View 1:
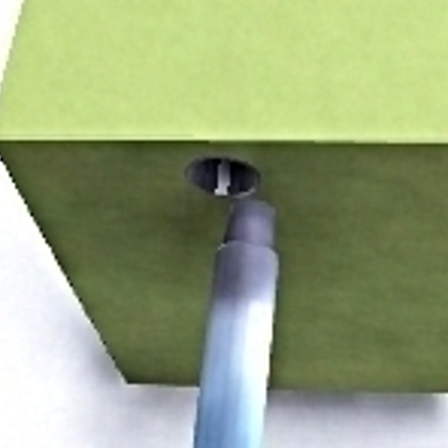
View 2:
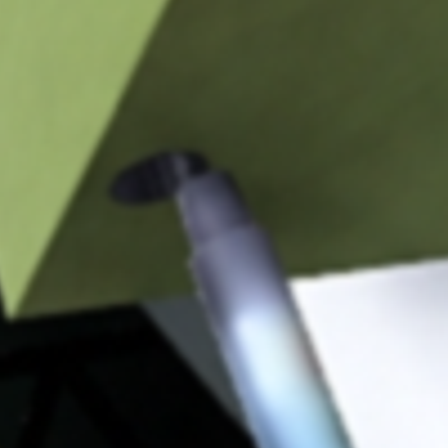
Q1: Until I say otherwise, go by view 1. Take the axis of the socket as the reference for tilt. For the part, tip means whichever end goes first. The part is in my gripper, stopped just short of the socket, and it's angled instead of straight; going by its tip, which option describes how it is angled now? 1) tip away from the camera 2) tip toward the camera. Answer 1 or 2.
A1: 2

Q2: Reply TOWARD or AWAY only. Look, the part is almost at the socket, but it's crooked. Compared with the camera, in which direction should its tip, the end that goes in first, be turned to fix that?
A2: AWAY

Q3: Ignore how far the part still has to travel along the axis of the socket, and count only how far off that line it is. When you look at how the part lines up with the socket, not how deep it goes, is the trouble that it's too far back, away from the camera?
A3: Yes

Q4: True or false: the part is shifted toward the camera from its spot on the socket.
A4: False

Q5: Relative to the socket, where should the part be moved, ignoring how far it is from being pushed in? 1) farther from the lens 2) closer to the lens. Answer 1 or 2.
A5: 2

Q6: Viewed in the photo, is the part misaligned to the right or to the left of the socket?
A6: Right
